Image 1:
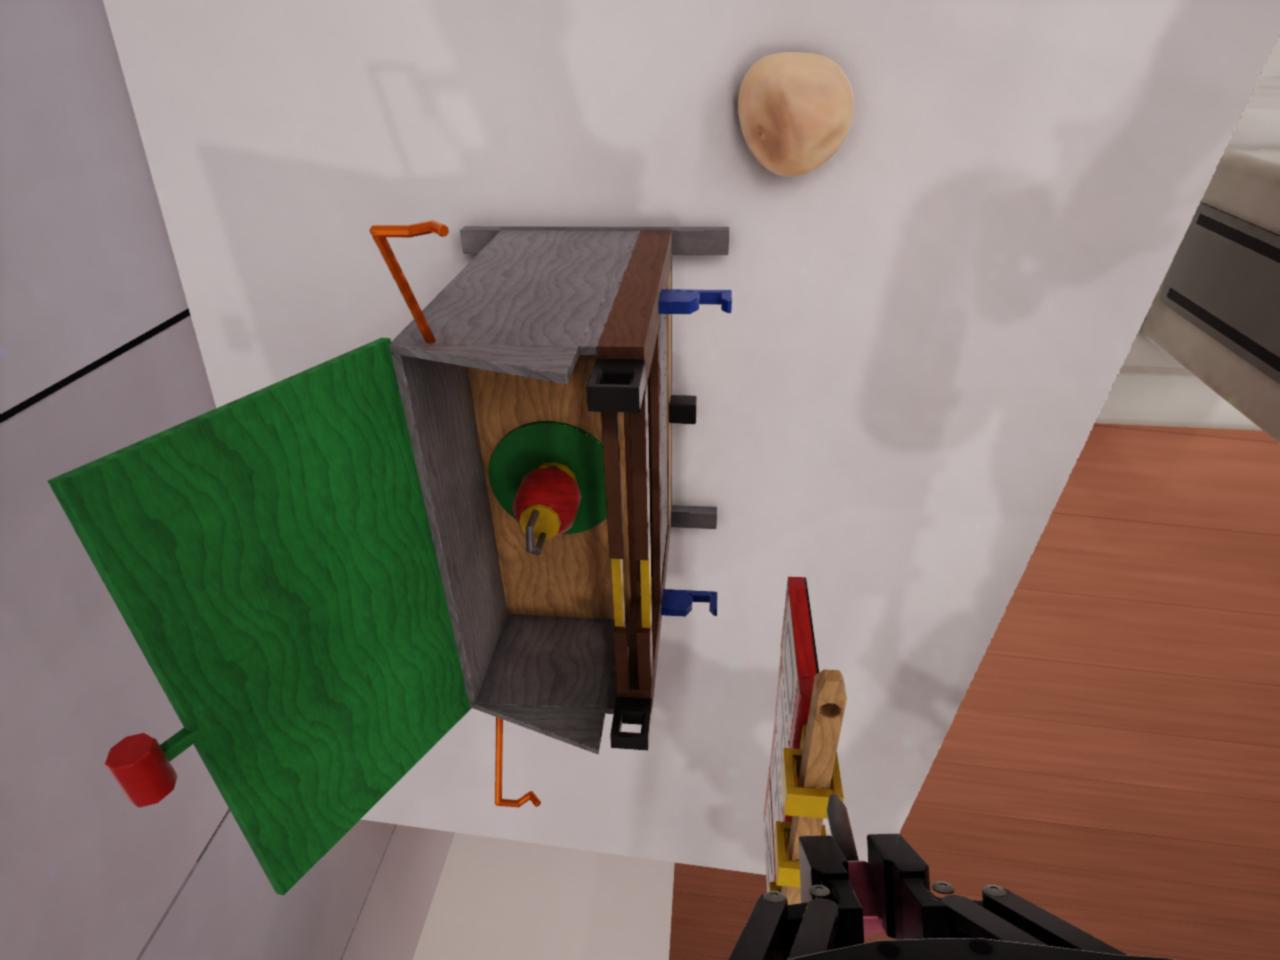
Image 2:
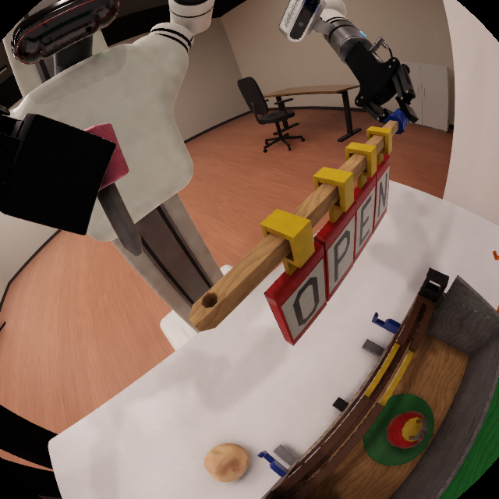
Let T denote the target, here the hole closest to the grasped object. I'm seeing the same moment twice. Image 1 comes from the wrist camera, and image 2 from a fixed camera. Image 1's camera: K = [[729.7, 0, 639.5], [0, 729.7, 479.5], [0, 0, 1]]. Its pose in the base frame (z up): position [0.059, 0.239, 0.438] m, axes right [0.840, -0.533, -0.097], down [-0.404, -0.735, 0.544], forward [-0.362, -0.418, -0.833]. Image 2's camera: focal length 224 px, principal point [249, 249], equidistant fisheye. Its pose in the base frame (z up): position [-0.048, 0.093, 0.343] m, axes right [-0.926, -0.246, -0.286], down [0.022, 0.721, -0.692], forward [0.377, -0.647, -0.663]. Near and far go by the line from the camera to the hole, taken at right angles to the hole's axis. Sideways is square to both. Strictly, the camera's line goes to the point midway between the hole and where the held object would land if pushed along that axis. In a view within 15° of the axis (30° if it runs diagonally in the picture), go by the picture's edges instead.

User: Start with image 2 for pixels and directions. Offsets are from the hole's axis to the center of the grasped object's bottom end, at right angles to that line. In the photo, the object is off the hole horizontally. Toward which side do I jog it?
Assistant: The right side

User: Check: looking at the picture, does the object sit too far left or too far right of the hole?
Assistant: Too far left

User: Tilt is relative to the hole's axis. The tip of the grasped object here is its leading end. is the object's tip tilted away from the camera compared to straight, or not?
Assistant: no

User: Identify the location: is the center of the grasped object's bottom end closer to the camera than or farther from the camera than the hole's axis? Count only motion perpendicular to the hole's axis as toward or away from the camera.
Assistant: closer

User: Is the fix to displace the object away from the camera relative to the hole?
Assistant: Yes

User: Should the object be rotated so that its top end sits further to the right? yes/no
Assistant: no

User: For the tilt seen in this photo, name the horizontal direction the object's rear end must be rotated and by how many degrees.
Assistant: Left, 7.7°
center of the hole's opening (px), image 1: [830, 710]
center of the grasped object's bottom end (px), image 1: [833, 795]
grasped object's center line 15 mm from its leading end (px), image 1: [846, 853]
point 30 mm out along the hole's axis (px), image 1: [842, 797]
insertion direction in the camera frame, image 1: [0.10, -0.54, 0.83]
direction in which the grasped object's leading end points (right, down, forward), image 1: [-0.02, -0.66, 0.75]
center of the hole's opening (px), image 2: [210, 300]
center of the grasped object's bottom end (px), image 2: [139, 254]
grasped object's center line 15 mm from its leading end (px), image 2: [111, 201]
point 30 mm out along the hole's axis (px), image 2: [168, 242]
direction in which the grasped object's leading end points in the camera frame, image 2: [0.26, 0.81, 0.53]
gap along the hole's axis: 35.3 mm
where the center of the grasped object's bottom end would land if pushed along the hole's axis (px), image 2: [199, 322]
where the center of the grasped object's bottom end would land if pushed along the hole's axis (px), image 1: [819, 691]
